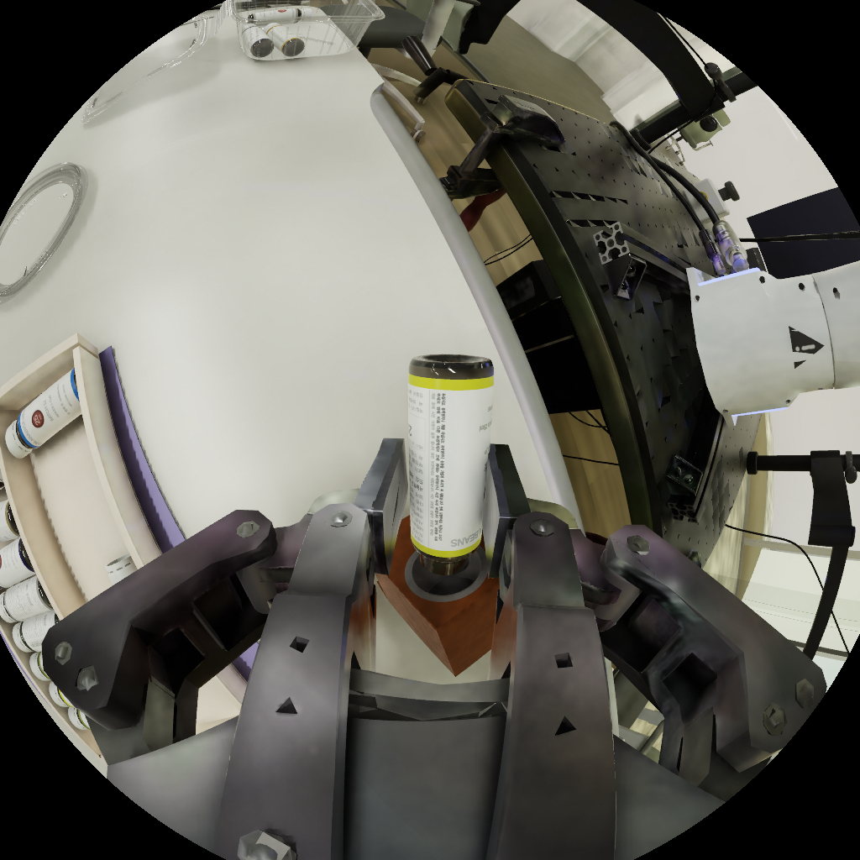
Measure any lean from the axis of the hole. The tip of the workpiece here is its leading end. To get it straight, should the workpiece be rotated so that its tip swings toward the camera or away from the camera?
Away from the camera
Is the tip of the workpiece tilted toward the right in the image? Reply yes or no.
no
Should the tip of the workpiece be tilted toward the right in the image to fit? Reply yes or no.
yes
